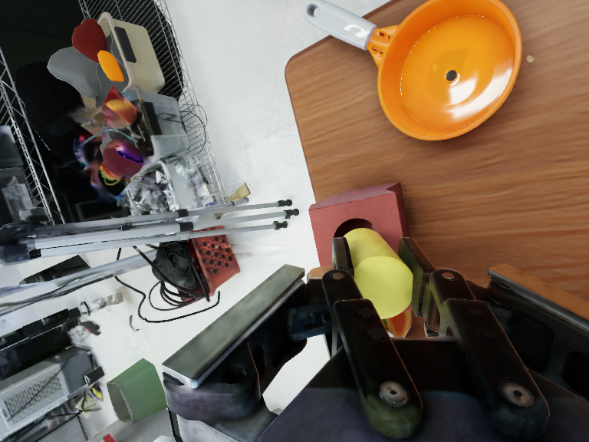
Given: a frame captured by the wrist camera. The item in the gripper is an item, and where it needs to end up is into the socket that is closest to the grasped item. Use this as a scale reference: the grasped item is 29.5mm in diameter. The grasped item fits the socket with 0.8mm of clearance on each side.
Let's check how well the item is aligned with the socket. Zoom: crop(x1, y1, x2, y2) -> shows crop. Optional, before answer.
crop(310, 170, 430, 290)
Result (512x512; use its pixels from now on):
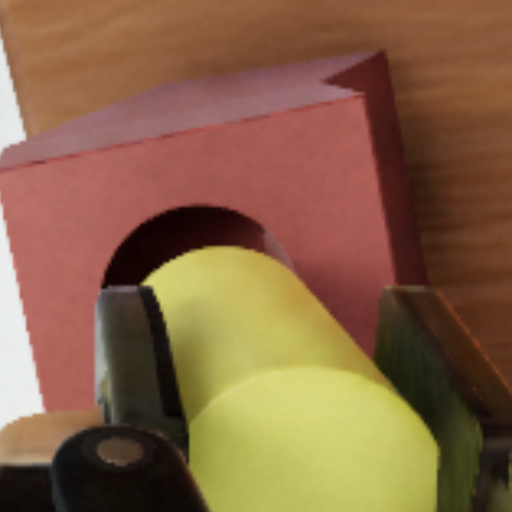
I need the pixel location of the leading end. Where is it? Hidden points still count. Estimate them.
(220, 346)
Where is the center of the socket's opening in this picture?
(199, 303)
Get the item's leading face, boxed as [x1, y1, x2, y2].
[119, 246, 323, 443]
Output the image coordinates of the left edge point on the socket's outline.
(99, 301)
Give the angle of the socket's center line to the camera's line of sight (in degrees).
12.7
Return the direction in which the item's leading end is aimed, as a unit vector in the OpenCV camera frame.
[0.05, -0.18, 0.98]
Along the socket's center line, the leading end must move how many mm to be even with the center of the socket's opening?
Unclear when looking along the axis: probably 0 to 21 mm. A look from the side would settle it.
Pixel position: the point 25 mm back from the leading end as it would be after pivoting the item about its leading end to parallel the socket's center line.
(243, 391)
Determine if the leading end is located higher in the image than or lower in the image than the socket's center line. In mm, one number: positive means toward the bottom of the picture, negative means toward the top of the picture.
+3
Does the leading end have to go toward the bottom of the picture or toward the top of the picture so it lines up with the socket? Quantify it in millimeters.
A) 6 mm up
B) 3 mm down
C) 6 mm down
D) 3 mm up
D
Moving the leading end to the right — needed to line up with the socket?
No
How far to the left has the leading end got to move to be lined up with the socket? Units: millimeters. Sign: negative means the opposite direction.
+1
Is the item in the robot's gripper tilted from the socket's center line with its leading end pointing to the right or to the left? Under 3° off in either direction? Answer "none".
none
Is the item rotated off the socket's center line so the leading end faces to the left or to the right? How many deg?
1.9° left
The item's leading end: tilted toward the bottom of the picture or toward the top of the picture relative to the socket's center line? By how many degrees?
2.7° up
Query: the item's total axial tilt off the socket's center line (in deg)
3.3
